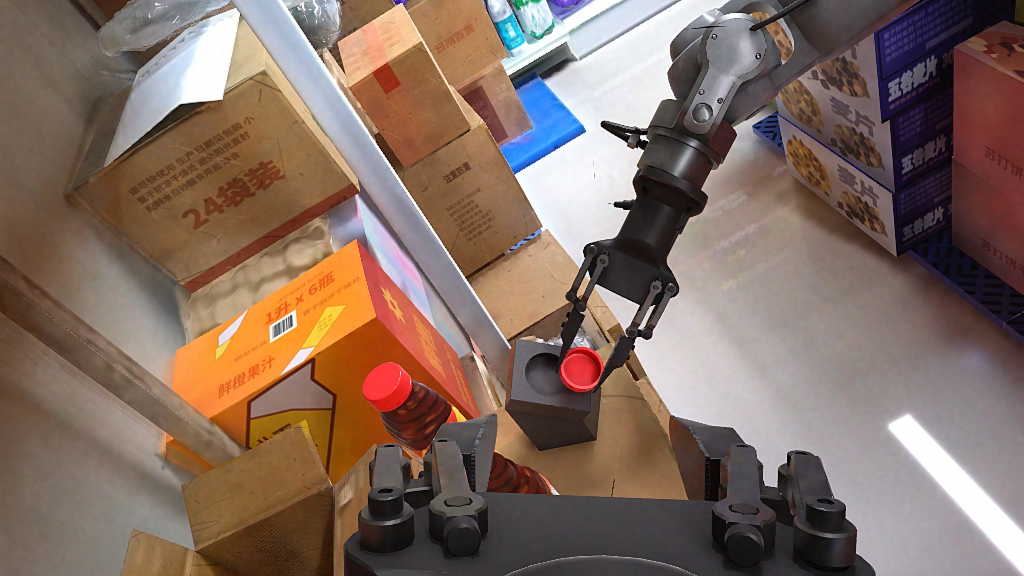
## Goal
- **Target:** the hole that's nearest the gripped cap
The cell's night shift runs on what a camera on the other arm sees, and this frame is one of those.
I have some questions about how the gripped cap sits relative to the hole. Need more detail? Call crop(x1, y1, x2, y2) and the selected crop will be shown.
crop(500, 290, 660, 450)
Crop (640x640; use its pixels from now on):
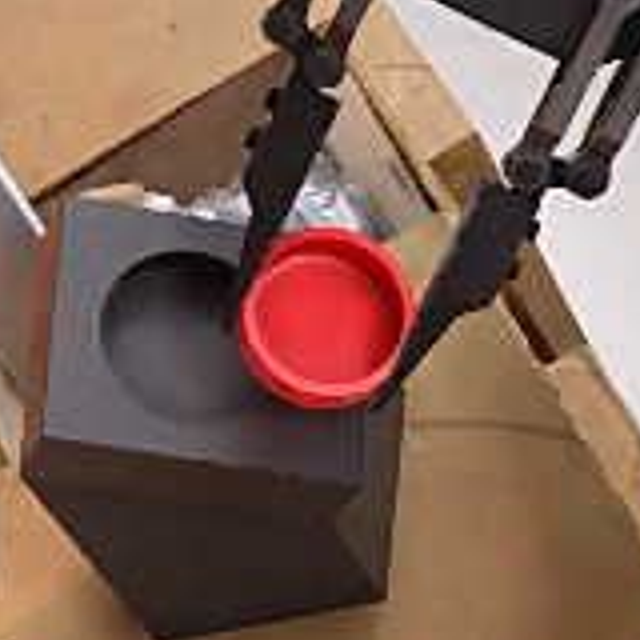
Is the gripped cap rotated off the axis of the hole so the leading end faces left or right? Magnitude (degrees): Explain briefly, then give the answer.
Leading end at (318, 328)
10 mm back along its center line: (324, 318)
If it were straight, that would be at (330, 312)
The difference has a component of 5.8 px left
At about 4.19 px/mm, that's 5.8 / 4.19 = 1.4 mm
Its tail end leans asin(1.4 / 10) = 8° that way, so its leading end points right
Answer: 8 deg right
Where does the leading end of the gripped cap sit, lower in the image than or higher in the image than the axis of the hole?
lower
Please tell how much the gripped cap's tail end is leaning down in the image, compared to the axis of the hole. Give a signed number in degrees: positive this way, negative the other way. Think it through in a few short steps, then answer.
Leading end at (318, 328)
10 mm back along its center line: (324, 318)
If it were straight, that would be at (330, 312)
The difference has a component of 6.1 px down in the image
At about 4.05 px/mm, that's 6.1 / 4.05 = 1.5 mm
Its tail end leans asin(1.5 / 10) = 9° that way, so its leading end points up in the image
Answer: 9
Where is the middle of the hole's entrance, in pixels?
(190, 335)
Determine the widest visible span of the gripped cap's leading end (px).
165
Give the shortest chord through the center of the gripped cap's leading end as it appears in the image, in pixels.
157
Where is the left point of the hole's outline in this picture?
(99, 329)
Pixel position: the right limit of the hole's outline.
(279, 342)
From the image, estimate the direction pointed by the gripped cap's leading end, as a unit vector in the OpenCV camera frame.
[-0.05, 0.34, 0.94]
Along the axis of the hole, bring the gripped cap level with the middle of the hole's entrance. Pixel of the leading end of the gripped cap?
(297, 356)
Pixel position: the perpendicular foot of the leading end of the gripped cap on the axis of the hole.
(208, 306)
